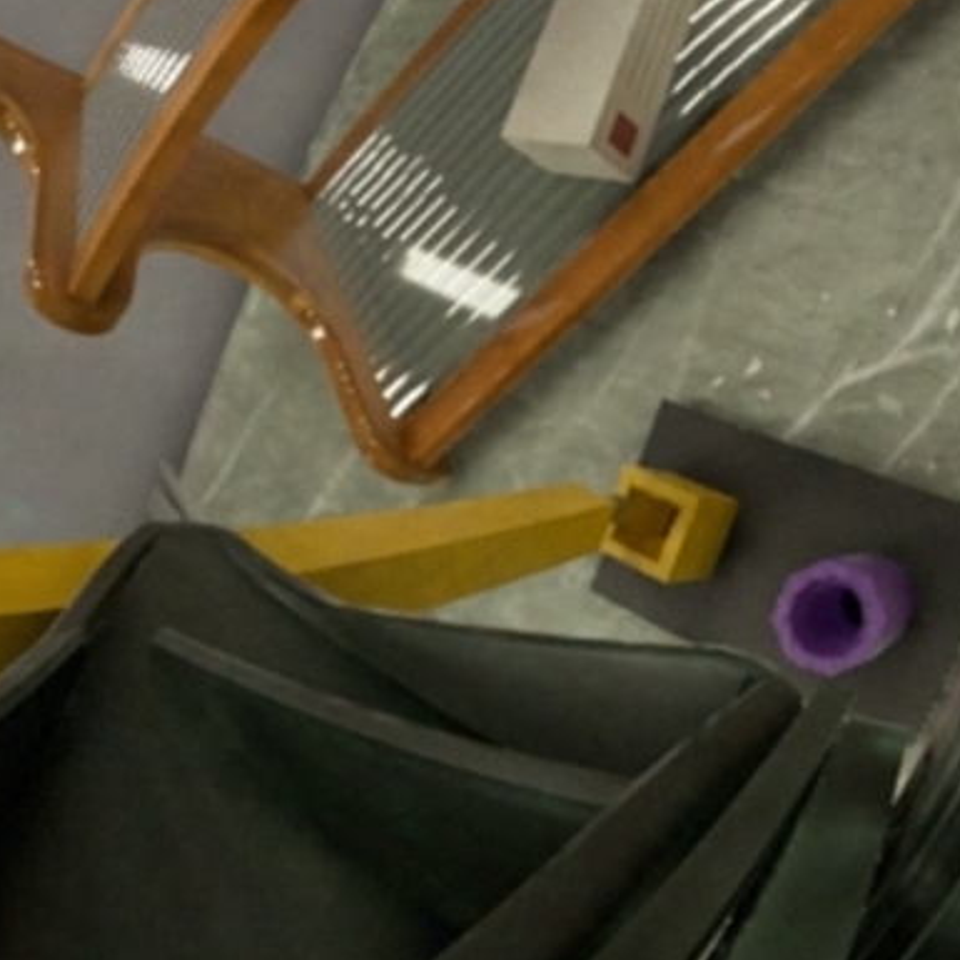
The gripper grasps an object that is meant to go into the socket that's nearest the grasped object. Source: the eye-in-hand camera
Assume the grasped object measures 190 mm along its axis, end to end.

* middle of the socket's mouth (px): (644, 522)
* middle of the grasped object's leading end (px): (621, 506)
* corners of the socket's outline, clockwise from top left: (631, 484), (680, 506), (658, 561), (611, 538)
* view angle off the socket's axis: 29°
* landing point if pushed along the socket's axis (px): (626, 507)
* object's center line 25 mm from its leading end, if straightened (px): (572, 502)
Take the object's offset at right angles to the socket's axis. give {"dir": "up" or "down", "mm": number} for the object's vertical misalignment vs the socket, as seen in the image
{"dir": "up", "mm": 4}
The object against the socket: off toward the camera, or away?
away
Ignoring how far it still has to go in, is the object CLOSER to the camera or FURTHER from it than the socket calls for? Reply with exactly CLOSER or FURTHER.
FURTHER
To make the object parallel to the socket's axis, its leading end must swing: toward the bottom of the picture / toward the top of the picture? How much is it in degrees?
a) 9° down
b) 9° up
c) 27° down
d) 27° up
a
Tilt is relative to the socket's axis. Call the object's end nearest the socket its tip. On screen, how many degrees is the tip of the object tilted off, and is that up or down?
9°, up
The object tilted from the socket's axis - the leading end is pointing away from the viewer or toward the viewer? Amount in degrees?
6° away
